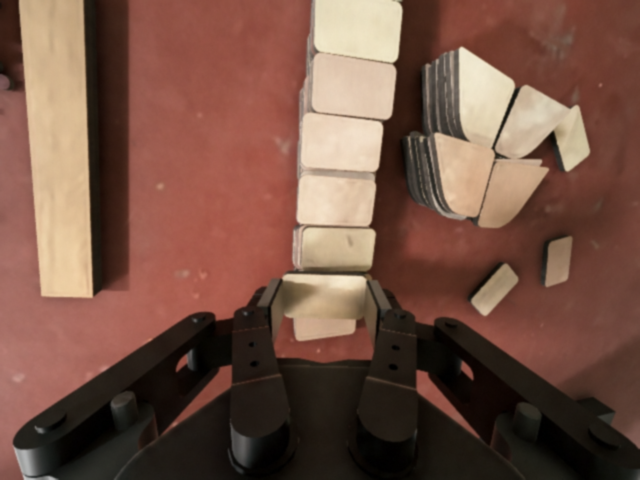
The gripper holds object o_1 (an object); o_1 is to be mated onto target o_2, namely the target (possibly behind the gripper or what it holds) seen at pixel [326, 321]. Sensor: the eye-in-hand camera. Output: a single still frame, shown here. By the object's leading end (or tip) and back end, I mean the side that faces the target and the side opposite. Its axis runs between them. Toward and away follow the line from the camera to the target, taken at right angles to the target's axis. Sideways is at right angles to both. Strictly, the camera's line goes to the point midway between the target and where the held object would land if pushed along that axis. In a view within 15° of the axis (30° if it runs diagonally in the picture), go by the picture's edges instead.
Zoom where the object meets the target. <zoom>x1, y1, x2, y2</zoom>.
<zoom>180, 170, 410, 400</zoom>
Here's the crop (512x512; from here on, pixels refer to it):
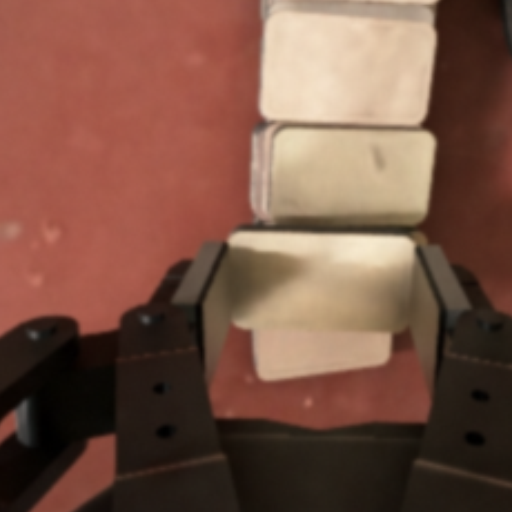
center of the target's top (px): (326, 336)
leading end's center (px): (320, 274)
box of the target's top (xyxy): [256, 290, 394, 383]
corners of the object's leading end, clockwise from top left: (229, 223), (415, 228), (407, 323), (232, 318)
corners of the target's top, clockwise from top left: (256, 305), (394, 290), (390, 364), (257, 383)
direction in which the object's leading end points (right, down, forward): [0.02, -0.33, 0.95]
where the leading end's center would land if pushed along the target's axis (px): (293, 227)

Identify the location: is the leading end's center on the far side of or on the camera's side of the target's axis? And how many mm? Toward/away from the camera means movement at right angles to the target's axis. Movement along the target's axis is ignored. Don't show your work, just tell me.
camera's side, 42 mm

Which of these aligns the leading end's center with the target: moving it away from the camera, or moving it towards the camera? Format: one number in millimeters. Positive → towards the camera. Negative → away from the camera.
-42

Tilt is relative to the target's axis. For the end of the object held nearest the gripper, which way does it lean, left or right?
left

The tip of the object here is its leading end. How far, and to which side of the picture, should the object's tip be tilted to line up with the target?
15.7° to the left

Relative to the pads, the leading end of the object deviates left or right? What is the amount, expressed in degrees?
Can't tell exactly from this view: probably between 15.0° left and 14.0° right. I'd look again from closer, or from another side.

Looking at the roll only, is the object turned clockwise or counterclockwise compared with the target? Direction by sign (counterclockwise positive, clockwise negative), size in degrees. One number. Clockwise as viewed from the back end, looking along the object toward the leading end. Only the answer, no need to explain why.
0.2

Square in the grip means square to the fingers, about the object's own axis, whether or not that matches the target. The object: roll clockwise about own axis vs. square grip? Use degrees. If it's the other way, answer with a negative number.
0.5
